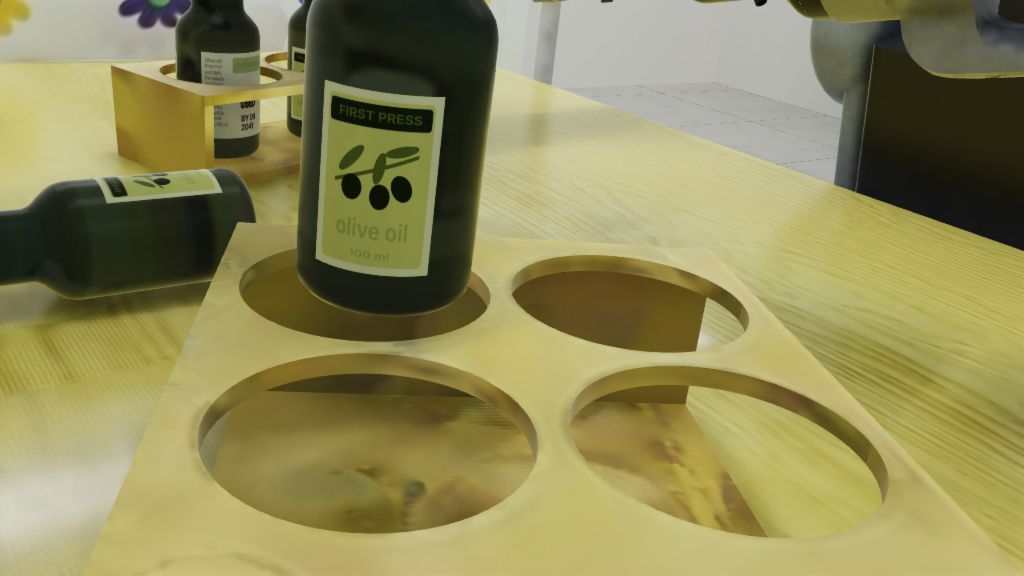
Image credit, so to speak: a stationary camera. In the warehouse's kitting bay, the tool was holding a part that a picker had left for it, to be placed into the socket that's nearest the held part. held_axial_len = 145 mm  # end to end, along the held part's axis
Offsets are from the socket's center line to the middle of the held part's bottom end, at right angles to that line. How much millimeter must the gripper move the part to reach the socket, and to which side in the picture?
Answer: 4 mm to the left
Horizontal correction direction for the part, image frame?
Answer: left
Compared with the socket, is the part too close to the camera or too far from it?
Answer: Too close
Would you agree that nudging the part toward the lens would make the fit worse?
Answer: Yes
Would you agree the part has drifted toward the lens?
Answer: Yes
